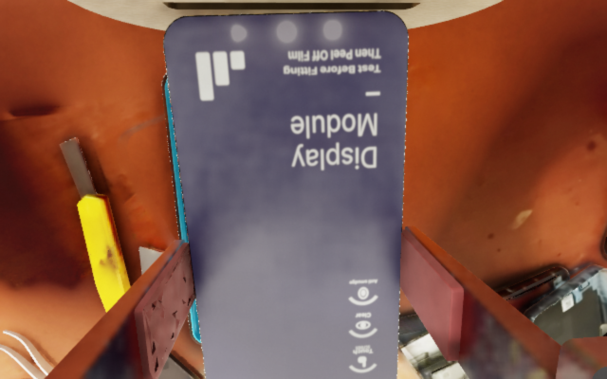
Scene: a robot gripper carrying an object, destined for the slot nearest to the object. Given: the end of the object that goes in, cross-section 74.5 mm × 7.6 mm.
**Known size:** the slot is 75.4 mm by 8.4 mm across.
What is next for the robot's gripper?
Shift the object 2 mm to the right and 1 mm toward the viewer. Then guide it straight in.
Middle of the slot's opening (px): (294, 6)
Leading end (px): (286, 15)
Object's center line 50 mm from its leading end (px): (293, 175)
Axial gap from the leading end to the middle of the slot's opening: 2 mm
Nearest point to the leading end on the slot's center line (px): (294, 14)
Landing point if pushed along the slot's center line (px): (286, 7)
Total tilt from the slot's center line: 1°
